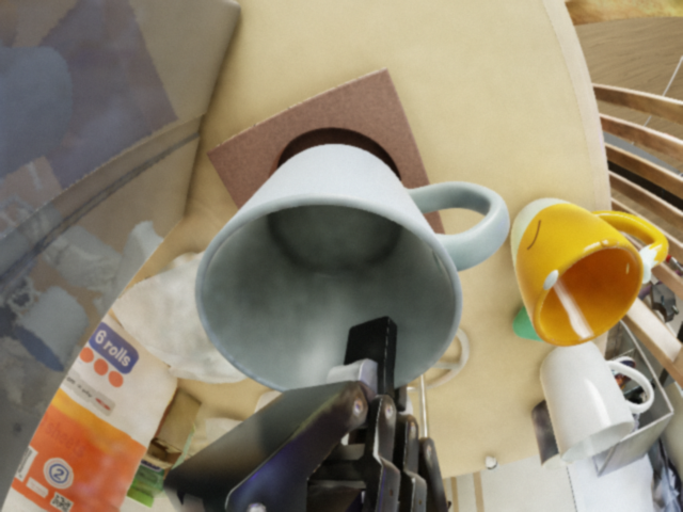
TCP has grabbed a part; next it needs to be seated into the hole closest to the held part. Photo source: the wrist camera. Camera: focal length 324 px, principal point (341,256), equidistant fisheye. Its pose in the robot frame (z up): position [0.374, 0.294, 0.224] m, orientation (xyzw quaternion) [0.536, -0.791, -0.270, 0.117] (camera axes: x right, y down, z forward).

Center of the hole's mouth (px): (333,195)
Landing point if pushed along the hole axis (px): (340,195)
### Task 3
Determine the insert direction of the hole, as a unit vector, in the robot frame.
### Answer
[0.00, 0.00, -1.00]
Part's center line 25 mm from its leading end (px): (333,234)
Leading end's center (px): (335,213)
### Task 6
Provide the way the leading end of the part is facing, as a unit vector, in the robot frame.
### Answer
[0.00, 0.09, -1.00]
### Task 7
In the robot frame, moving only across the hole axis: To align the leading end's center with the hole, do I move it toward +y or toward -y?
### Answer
+y
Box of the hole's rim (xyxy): [267, 127, 402, 252]
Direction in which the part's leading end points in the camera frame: [0.02, -0.52, 0.85]
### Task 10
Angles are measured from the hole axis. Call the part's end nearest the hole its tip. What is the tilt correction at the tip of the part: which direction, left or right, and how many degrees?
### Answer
Right, 4.2°
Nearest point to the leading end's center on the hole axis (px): (328,212)
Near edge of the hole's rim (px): (353,130)
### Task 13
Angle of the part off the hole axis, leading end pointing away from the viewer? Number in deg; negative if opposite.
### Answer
3.3
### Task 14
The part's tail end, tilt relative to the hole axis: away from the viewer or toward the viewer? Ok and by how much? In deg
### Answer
Toward, 3.3°
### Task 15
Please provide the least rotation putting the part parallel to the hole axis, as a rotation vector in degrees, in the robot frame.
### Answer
[-5, 0, 0]
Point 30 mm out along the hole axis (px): (326,217)
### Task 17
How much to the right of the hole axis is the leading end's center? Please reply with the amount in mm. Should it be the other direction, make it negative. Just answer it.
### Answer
3.8
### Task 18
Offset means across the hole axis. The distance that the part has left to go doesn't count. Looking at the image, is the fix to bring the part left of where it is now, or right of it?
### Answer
The fix is to bring it left.
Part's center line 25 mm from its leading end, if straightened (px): (329,235)
